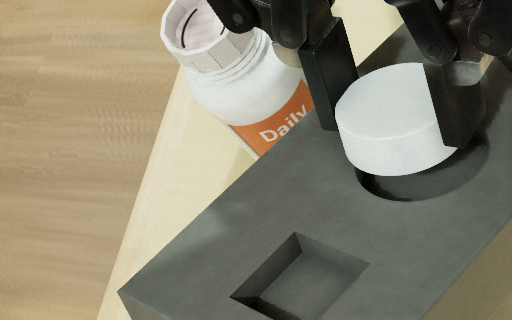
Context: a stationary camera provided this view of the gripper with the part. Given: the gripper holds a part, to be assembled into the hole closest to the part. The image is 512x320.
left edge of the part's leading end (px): [345, 152]
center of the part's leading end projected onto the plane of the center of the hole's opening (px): [406, 139]
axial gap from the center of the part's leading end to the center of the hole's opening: 1.6 mm
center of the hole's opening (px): [421, 154]
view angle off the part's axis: 53°
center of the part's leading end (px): [405, 136]
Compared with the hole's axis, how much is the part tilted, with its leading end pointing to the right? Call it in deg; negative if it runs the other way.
0
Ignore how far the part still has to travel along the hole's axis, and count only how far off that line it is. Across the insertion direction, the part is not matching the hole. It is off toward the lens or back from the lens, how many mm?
Back from the lens, 10.4 mm.
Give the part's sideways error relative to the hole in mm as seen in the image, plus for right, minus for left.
-3.6 mm
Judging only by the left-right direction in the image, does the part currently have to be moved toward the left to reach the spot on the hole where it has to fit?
No
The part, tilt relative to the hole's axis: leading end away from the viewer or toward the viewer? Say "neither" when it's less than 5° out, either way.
neither
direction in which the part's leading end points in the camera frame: [0.28, 0.76, 0.58]
